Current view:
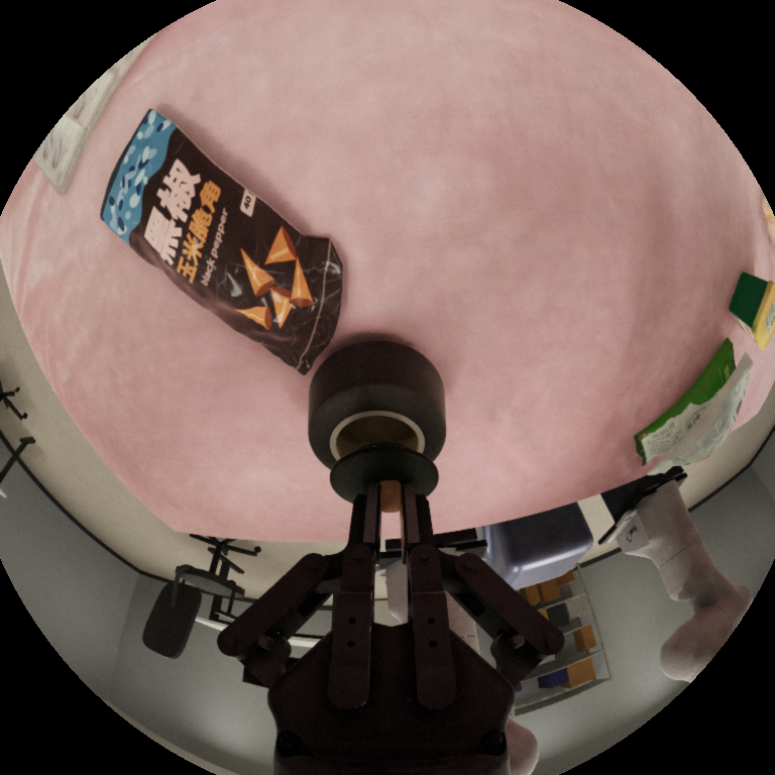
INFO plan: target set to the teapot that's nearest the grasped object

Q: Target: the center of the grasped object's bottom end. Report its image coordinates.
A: [384, 465]
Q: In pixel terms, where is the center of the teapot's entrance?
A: [377, 447]
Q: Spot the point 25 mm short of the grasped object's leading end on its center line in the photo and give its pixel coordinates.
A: [384, 502]
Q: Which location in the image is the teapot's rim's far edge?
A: [378, 472]
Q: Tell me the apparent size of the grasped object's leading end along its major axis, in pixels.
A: 73 px
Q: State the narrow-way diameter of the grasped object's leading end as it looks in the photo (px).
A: 43 px
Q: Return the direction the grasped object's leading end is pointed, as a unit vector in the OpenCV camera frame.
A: [-0.02, -0.62, 0.79]
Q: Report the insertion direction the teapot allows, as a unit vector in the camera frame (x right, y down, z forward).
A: [-0.03, -0.58, 0.82]
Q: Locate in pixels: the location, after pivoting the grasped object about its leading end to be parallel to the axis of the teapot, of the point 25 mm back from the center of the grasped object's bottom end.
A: [385, 501]
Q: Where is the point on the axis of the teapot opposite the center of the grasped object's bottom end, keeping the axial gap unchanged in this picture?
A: [377, 464]
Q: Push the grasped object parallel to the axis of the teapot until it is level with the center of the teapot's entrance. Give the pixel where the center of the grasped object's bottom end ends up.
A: [383, 448]
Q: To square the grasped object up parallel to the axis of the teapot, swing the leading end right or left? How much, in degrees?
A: Left, 1°
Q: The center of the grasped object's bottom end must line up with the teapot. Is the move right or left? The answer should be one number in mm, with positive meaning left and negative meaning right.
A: 3.7
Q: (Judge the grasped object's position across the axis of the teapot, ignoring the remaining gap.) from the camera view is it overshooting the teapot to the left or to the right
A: to the right
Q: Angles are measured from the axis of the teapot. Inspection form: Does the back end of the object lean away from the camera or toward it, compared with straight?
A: The back end leans 3° away from the camera.
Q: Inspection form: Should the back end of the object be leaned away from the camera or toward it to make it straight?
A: The back end should be leaned 3° toward the camera.
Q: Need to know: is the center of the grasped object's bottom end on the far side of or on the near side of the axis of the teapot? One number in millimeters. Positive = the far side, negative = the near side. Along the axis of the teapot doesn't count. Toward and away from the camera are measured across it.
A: 0.8
